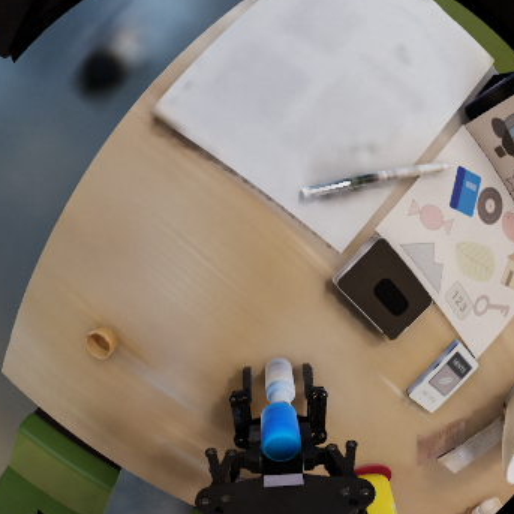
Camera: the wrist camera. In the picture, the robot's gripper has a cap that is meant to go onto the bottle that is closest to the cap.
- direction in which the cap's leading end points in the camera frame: [-0.02, -0.21, 0.98]
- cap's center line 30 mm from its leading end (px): (280, 441)
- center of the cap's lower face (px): (278, 416)
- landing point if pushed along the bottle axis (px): (277, 392)
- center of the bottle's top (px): (281, 406)
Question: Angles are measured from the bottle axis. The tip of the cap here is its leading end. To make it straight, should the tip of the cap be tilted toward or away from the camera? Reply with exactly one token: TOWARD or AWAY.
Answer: TOWARD
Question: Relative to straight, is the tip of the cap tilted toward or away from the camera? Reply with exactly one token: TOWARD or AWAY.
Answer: AWAY
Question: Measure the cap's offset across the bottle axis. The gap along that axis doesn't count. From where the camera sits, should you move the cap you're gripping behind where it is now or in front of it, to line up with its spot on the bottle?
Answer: Behind
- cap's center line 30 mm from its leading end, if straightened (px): (280, 446)
